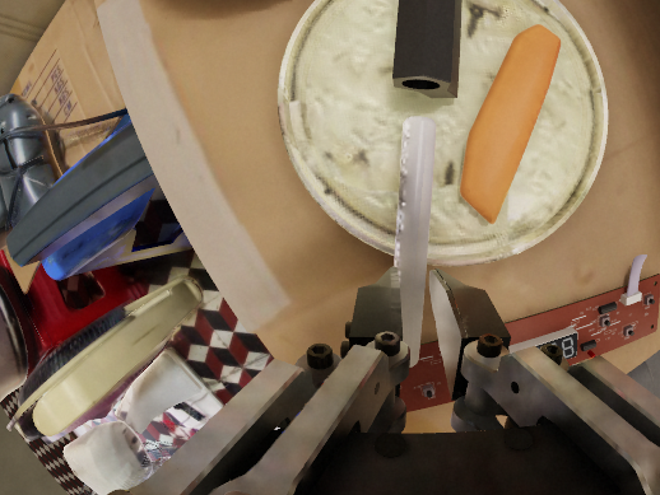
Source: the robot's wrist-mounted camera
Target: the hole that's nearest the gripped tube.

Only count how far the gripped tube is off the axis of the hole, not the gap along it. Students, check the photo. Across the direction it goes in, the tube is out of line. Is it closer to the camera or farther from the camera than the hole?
Farther
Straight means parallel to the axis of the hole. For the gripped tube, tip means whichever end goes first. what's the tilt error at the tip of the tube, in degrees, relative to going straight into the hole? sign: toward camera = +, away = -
-4°
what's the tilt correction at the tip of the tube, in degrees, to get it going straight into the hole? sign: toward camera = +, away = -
+4°
